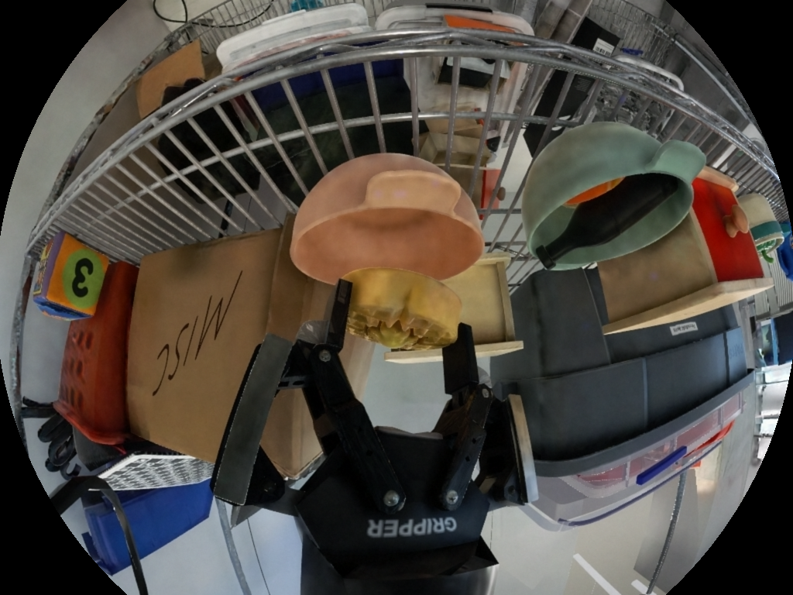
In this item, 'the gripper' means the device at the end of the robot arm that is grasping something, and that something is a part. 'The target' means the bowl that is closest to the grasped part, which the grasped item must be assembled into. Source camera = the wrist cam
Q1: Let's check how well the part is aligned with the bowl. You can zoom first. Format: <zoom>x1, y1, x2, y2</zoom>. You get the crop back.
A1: <zoom>200, 60, 600, 460</zoom>
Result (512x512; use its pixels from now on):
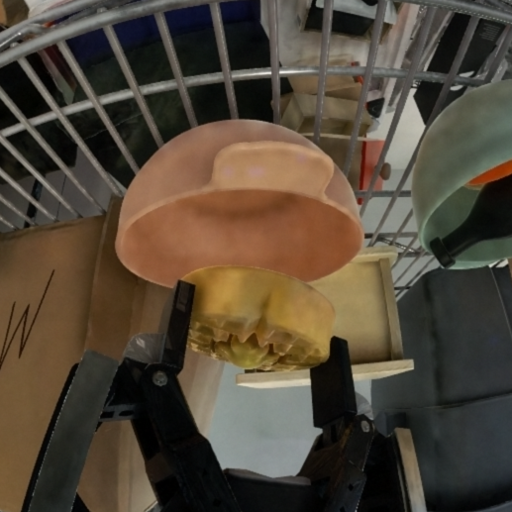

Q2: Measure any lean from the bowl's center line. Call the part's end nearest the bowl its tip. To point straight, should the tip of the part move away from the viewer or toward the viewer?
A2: toward

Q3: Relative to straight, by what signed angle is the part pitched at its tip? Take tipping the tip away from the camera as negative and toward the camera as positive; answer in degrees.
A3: -9°

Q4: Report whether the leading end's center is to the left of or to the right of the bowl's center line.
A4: Right

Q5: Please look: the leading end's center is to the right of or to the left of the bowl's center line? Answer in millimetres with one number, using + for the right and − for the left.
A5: 6.1

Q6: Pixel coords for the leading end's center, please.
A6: x=256, y=303

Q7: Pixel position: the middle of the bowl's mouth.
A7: x=240, y=256

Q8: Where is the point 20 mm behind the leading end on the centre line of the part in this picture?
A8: x=248, y=344

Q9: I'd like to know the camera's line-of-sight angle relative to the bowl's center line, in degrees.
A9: 67

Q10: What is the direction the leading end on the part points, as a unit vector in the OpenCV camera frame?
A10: [0.18, -0.90, 0.40]

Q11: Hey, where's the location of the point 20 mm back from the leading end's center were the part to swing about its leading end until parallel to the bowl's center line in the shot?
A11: x=258, y=346

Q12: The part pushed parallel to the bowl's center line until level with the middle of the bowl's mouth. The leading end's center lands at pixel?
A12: x=253, y=257

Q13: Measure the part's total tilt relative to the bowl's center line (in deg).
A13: 16
